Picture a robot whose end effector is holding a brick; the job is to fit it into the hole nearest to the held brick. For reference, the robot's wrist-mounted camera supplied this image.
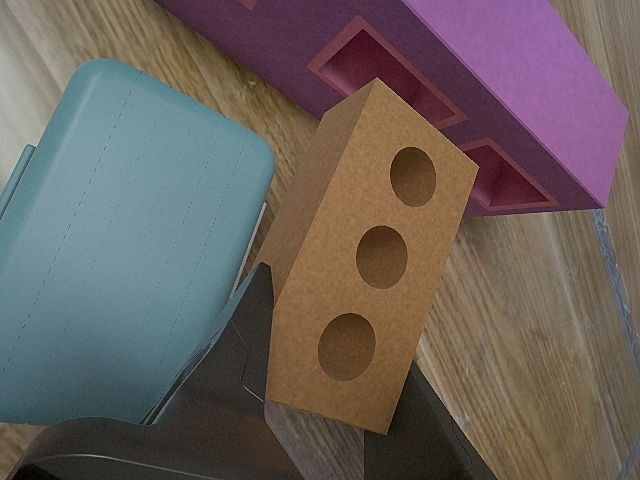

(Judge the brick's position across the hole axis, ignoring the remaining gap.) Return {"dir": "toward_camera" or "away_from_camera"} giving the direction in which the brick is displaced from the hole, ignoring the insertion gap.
{"dir": "toward_camera"}
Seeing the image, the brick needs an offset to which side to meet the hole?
The left
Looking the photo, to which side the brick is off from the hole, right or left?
Right
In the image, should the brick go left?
Yes
